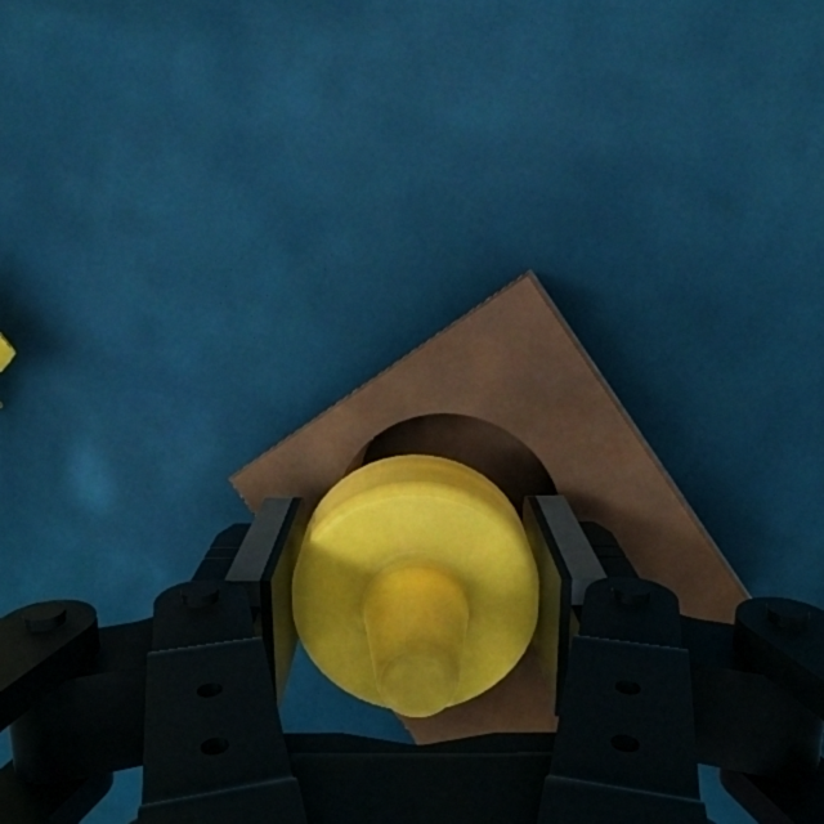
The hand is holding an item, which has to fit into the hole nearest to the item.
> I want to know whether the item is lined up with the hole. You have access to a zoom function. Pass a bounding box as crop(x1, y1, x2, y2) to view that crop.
crop(160, 240, 650, 730)
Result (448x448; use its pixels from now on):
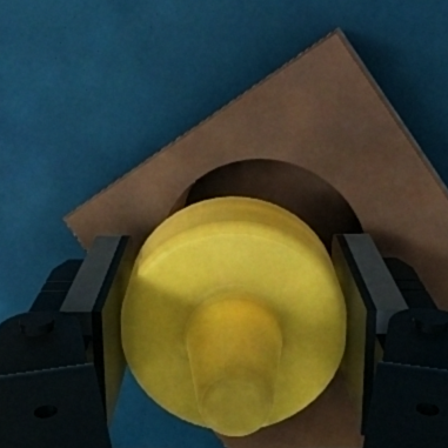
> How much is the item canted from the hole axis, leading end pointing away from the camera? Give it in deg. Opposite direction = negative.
-1.3
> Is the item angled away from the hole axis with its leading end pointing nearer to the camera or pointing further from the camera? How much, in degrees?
1.3° nearer
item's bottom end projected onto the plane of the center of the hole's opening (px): (241, 275)
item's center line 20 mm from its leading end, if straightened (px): (217, 334)
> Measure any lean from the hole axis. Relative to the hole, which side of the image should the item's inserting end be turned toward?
Right
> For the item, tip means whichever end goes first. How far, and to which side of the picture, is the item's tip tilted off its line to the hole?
9.5° to the left
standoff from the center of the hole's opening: 12.1 mm
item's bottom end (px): (233, 295)
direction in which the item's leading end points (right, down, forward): [0.00, -0.25, 0.97]
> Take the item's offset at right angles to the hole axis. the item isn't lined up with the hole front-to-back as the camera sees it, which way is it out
back, away from the camera
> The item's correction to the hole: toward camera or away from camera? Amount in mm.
Toward camera, 4.3 mm.
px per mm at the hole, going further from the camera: 4.5
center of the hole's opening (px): (261, 262)
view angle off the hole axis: 18.7°
